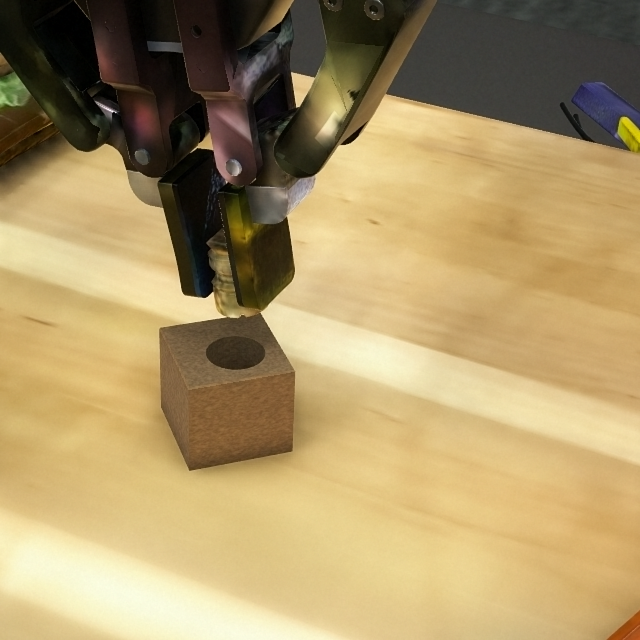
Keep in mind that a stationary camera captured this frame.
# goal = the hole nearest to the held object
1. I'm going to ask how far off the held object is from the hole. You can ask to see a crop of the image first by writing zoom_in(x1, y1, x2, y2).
zoom_in(180, 260, 300, 380)
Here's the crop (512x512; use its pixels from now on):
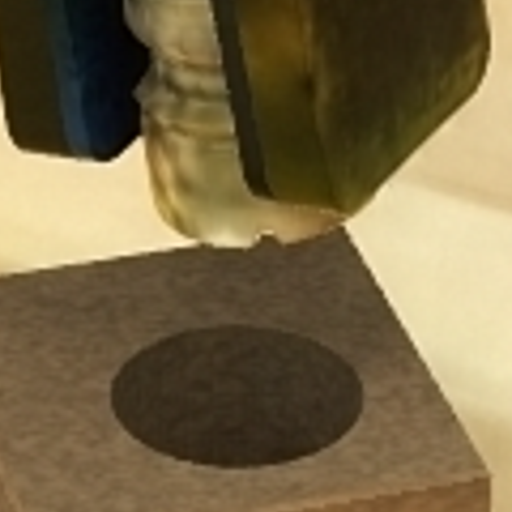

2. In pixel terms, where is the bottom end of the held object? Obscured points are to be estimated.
(272, 200)

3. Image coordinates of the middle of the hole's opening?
(237, 395)

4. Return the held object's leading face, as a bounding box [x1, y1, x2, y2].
[157, 141, 387, 260]

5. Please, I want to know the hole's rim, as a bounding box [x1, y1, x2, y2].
[111, 326, 363, 467]

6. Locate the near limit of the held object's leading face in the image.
(271, 259)

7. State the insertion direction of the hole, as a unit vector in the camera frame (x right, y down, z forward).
[-0.04, 0.84, 0.54]

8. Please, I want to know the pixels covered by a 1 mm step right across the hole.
15.1

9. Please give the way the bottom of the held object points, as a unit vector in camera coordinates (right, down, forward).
[0.12, 0.86, 0.50]

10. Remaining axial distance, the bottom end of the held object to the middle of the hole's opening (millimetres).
12.4 mm

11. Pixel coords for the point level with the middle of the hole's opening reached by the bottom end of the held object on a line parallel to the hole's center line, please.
(270, 357)

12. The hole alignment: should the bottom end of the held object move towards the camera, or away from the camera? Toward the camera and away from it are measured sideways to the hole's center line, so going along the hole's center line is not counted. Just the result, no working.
Towards

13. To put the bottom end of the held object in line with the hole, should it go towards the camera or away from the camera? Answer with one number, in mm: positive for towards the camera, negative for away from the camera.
4.6

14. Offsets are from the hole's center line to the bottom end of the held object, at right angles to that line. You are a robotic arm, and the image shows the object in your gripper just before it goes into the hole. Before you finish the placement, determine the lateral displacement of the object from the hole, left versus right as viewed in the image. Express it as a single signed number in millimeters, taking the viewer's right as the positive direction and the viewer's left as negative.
+2.2 mm

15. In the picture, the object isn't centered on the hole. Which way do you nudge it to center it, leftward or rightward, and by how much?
Leftward, 2.2 mm

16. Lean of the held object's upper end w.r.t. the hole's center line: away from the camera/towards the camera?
Away

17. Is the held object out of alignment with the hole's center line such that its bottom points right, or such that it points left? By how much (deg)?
Right, 9.0 degrees

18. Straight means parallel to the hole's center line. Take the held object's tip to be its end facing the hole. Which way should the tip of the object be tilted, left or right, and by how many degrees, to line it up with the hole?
Left, 9.0 degrees
